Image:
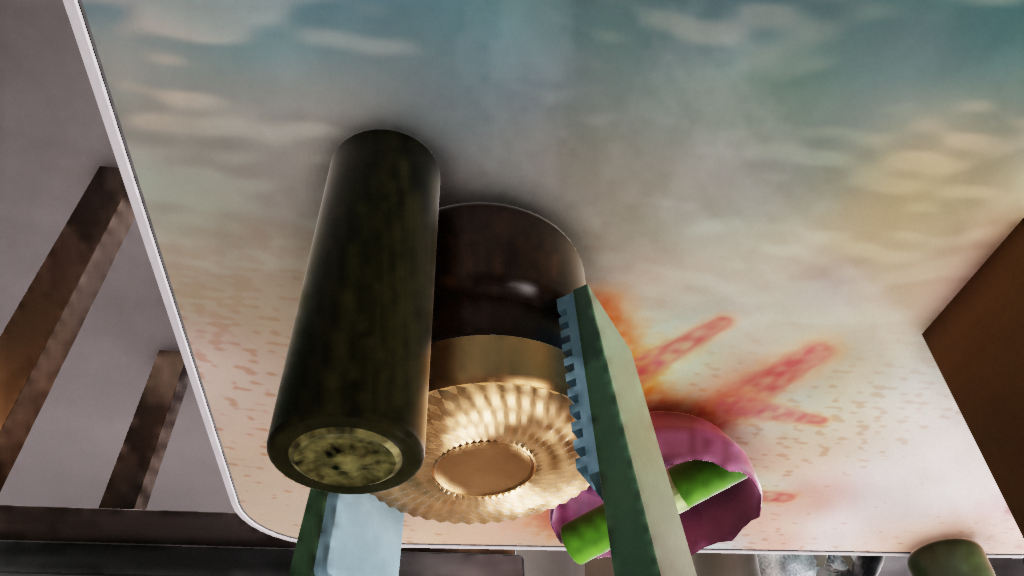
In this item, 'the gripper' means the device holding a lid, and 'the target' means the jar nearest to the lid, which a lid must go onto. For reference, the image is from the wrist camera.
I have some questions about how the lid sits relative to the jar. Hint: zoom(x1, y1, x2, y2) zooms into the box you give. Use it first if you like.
zoom(310, 200, 670, 560)
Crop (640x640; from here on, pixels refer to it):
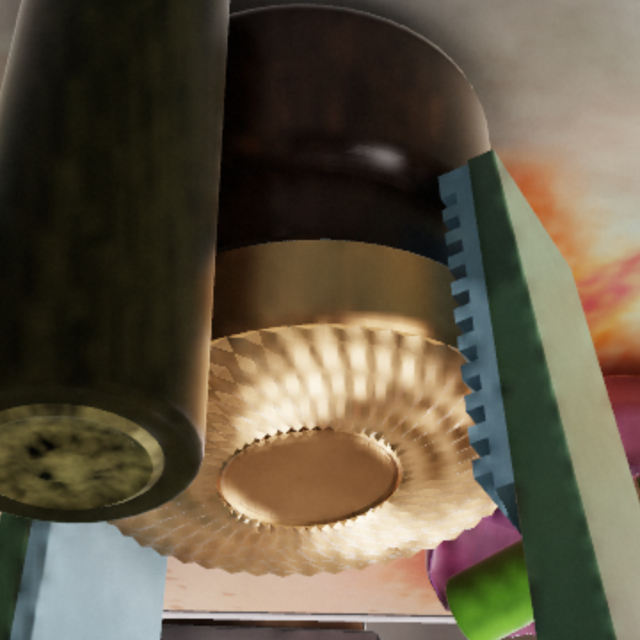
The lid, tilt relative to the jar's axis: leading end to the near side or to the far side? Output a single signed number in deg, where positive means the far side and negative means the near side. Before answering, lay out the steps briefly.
Leading end at (304, 383)
10 mm back along its center line: (308, 452)
If it were straight, that would be at (304, 453)
The difference has a component of 0.9 px to the near side
At about 4.44 px/mm, that's 0.9 / 4.44 = 0.2 mm
Its back end leans asin(0.2 / 10) = 1° that way, so its leading end points to the far side
So: 1
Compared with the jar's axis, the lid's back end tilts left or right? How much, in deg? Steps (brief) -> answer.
Leading end at (304, 383)
10 mm back along its center line: (308, 452)
If it were straight, that would be at (304, 453)
The difference has a component of 3.7 px right
At about 8.35 px/mm, that's 3.7 / 8.35 = 0.4 mm
Its back end leans asin(0.4 / 10) = 2° that way, so its leading end points left
So: 2 degrees right
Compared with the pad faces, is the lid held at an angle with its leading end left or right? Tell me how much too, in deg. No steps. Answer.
0 degrees
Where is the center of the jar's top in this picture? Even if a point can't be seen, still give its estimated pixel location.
(303, 353)
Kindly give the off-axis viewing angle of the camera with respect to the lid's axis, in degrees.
55
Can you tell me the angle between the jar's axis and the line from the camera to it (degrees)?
55
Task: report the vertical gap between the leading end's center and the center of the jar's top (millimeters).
4.7
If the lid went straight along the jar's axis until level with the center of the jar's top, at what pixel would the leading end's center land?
(304, 352)
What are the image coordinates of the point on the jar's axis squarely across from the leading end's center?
(303, 384)
